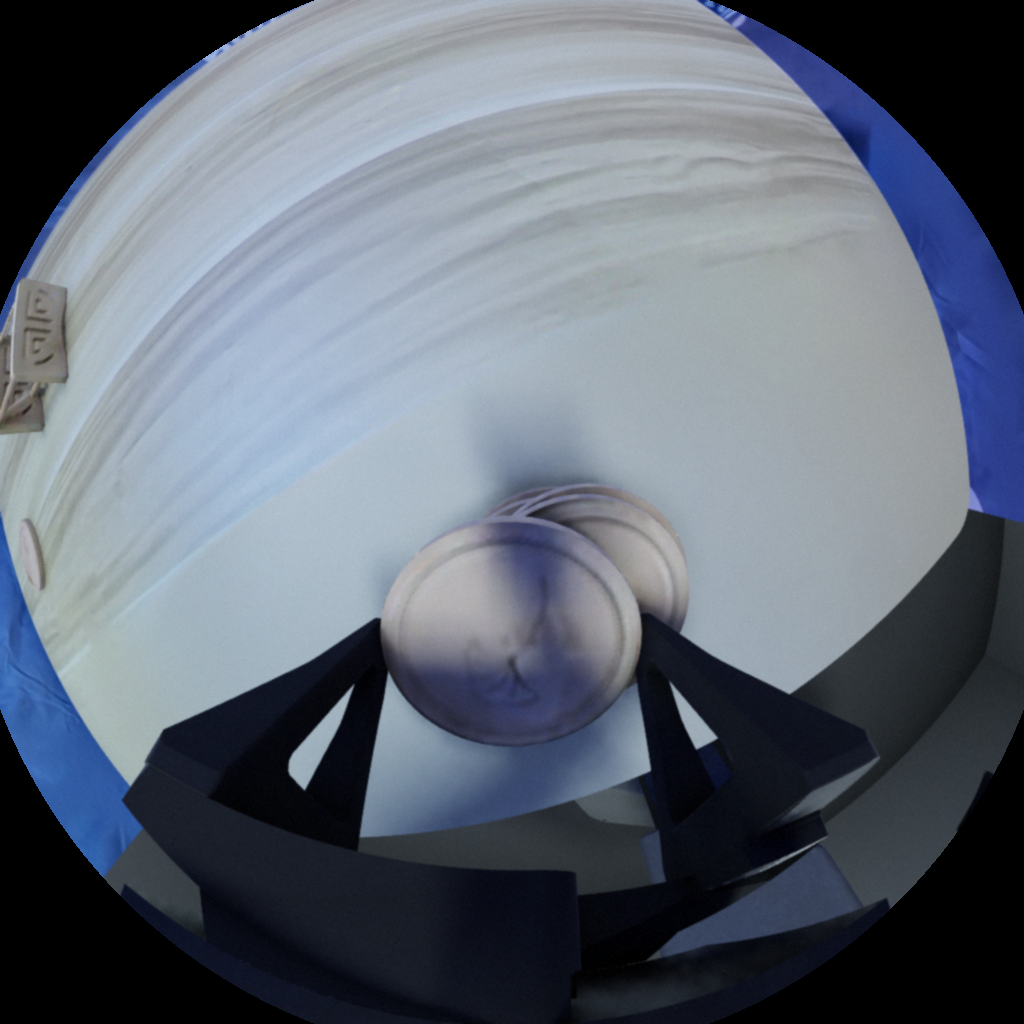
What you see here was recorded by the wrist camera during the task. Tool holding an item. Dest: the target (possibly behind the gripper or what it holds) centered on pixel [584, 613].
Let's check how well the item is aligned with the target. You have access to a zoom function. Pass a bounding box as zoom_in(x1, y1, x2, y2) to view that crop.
zoom_in(150, 270, 760, 880)
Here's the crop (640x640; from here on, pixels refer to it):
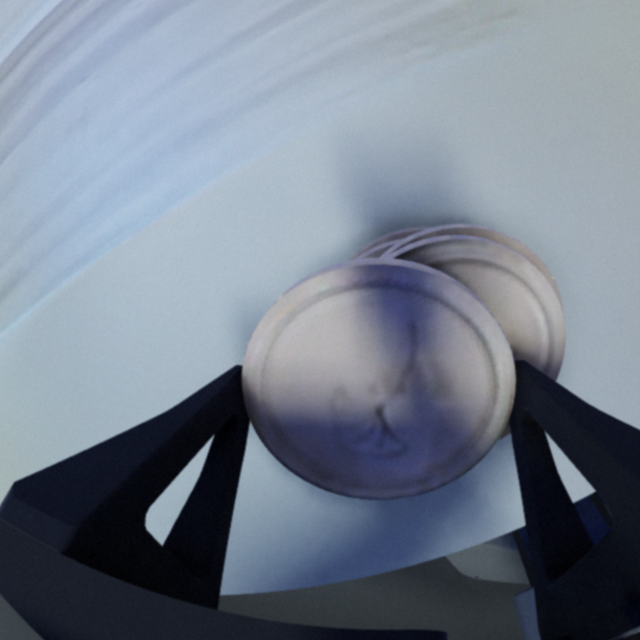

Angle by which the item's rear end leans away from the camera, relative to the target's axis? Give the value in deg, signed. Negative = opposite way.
-0.2

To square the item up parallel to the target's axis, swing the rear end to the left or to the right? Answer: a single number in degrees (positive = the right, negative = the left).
0.7
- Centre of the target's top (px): (455, 360)
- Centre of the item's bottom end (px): (378, 387)
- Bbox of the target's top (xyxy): [332, 238, 566, 455]
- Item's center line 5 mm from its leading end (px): (378, 396)
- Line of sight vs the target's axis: 27.4°
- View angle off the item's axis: 29.1°
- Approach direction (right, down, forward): [0.00, -0.17, 0.99]
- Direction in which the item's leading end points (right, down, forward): [0.01, -0.17, 0.99]
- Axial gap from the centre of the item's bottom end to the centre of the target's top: 11 mm
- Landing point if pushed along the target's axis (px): (378, 371)
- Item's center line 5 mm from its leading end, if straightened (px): (378, 396)
